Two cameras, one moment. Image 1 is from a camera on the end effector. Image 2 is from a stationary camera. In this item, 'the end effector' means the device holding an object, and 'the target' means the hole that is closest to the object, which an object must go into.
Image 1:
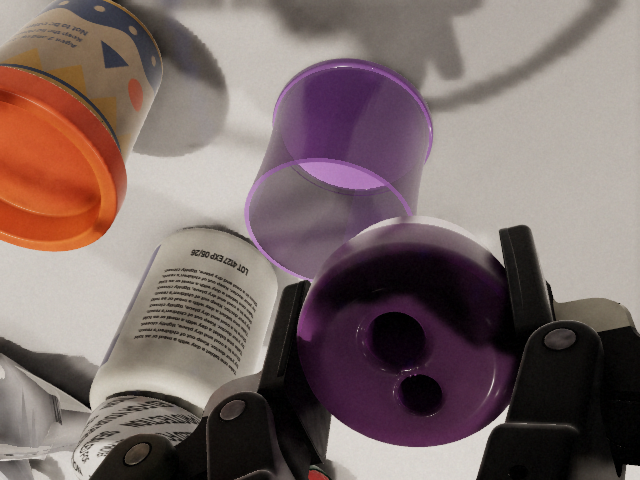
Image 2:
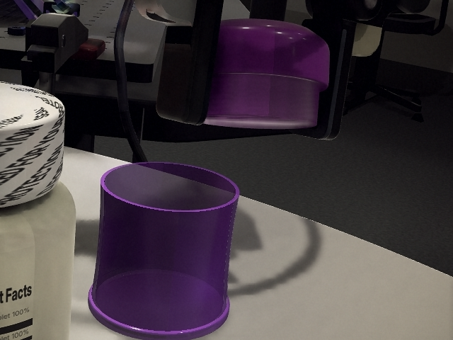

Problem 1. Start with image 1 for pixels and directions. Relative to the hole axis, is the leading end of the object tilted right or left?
Right
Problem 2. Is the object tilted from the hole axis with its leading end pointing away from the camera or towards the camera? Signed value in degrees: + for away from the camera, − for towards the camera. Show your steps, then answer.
If it were straight, the object would be seen about 48° from end-on
It's seen about 27° from end-on
Its tail end leans 48 - 27 = 21° towards the camera, so its leading end points away from the camera
=> 21
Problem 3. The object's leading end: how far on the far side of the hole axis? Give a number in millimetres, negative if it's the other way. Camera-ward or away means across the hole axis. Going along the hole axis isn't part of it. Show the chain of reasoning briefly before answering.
Image 1: leading end at (416, 298), hole at (328, 227)
Image 2: leading end at (252, 122), hole at (170, 184)
Let g be the gap along the axis, d the offset away from image 1's camera, and s the offset to the right in image 1
s ≈ 23.3 mm
In image 1 it looks 11.0 mm out along the axis: 0.7 g + 0.72 d - 0.06 s = 11.0
In image 2 it looks 21.8 mm out along the axis: 0.94 g - 0.35 d = 21.8
Solving: g = 21.7 mm, d = -3.9 mm
=> -3.9
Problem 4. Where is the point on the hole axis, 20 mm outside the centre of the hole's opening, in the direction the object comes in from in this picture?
(314, 285)
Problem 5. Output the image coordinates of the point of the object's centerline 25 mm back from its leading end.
(408, 355)
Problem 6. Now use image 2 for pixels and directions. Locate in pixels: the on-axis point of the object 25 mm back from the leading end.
(256, 42)
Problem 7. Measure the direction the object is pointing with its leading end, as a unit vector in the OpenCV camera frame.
[-0.05, 1.00, -0.04]
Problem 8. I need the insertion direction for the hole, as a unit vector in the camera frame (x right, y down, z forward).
[-0.11, 0.94, 0.32]
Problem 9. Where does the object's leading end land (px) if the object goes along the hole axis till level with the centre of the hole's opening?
(243, 187)
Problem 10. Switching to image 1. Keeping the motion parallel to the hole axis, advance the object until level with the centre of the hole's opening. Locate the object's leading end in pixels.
(423, 232)
